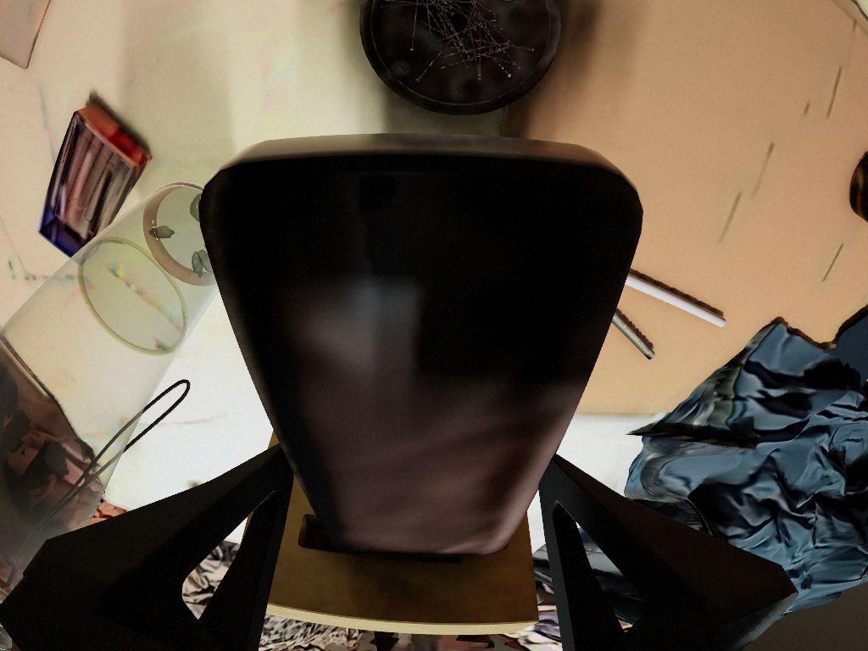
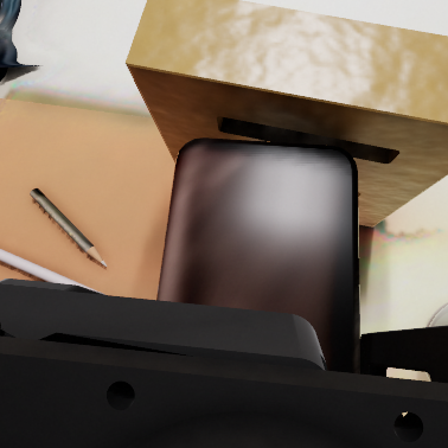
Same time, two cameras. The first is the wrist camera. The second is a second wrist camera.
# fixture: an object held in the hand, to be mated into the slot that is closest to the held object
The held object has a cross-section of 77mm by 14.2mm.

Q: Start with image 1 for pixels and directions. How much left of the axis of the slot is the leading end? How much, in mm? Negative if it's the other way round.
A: -16.1

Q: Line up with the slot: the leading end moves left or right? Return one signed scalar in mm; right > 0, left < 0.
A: -16.1

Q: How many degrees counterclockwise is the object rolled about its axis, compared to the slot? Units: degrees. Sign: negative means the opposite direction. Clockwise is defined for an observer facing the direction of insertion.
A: 1

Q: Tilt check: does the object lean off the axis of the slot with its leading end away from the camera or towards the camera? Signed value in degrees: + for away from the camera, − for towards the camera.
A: 2

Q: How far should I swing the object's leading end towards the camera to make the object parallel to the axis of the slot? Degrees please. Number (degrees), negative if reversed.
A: 2

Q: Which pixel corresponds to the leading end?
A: (419, 543)

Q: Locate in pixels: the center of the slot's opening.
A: (384, 541)

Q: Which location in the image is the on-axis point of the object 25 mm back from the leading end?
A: (419, 524)

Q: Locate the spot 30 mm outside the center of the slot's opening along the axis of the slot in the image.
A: (388, 517)

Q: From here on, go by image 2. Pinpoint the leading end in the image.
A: (267, 145)

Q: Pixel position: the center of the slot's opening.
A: (305, 140)

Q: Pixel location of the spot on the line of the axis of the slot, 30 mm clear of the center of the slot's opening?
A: (293, 204)

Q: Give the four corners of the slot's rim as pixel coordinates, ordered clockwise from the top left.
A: (216, 115), (401, 151), (389, 164), (218, 131)

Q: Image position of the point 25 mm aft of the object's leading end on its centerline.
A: (263, 200)

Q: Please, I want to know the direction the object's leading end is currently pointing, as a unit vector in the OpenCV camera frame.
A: [0.07, -0.94, 0.35]

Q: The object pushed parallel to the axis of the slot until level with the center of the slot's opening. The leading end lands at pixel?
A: (270, 132)

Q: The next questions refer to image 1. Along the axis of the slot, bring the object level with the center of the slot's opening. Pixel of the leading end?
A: (418, 548)

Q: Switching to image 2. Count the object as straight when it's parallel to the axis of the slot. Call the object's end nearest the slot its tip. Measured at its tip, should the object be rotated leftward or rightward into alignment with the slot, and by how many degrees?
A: Rightward, 8°

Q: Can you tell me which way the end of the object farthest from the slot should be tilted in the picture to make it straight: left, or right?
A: Left
